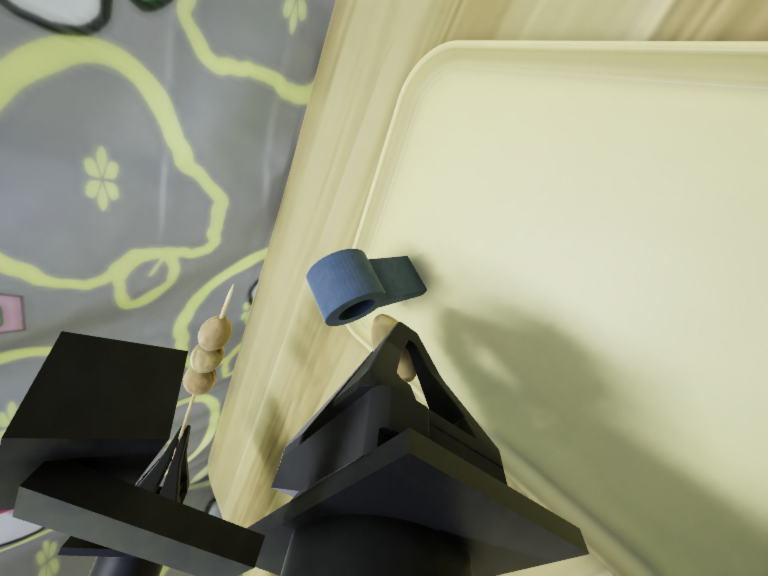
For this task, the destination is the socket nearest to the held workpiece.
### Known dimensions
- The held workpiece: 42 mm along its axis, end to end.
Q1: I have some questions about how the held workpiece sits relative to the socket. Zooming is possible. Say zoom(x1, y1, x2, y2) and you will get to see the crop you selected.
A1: zoom(280, 230, 430, 380)
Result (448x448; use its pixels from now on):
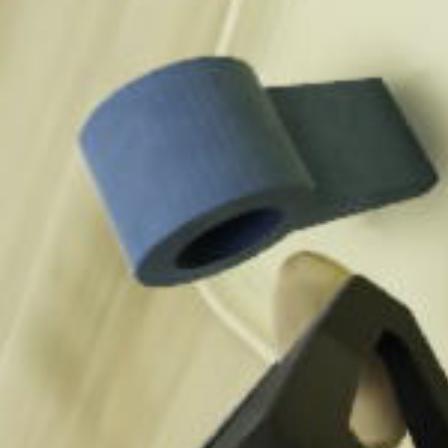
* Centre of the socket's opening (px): (228, 238)
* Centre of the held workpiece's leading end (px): (293, 254)
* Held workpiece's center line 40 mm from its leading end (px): (385, 440)
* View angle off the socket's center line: 72 degrees
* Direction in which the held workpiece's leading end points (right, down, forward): [-0.44, -0.85, 0.31]
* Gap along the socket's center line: 10 mm
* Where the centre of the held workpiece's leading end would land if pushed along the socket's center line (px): (272, 212)
